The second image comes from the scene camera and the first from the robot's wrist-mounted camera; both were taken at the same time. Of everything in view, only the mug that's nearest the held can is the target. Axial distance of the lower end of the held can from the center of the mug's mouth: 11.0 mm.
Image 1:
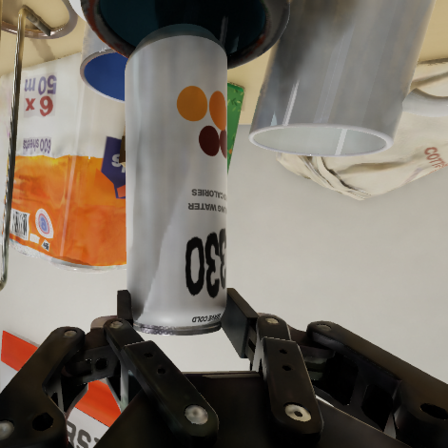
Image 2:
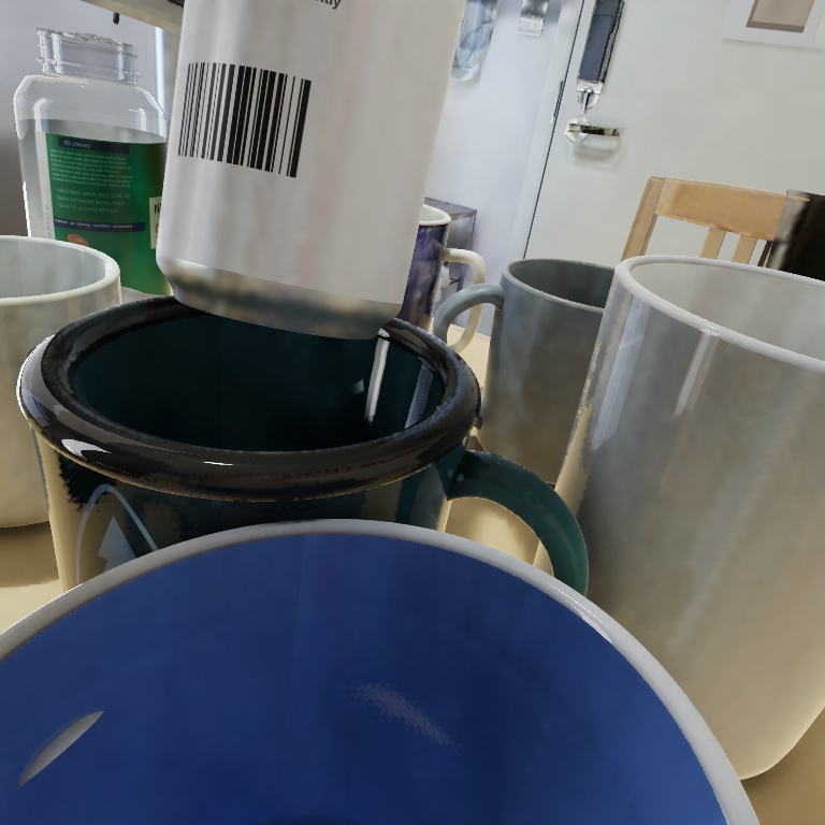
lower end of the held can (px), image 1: (174, 55)
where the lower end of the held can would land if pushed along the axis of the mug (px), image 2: (276, 361)
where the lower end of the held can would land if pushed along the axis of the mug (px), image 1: (178, 32)

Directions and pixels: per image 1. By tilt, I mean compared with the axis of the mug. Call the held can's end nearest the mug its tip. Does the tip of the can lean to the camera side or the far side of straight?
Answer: It leans to the far side, by 11°.

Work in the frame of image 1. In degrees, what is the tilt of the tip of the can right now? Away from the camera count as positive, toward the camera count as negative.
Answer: +11°

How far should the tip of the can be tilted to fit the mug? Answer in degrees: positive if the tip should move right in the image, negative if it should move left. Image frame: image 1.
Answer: +11°

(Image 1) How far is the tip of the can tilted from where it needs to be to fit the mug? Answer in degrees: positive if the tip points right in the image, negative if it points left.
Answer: -11°
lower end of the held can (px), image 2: (278, 317)
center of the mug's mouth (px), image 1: (177, 28)

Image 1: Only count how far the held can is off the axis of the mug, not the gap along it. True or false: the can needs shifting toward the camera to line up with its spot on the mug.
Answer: True

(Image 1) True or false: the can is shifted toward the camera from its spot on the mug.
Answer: False
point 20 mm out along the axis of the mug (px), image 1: (170, 71)
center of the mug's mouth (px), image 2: (268, 355)
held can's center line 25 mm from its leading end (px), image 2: (298, 204)
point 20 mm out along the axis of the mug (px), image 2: (273, 273)
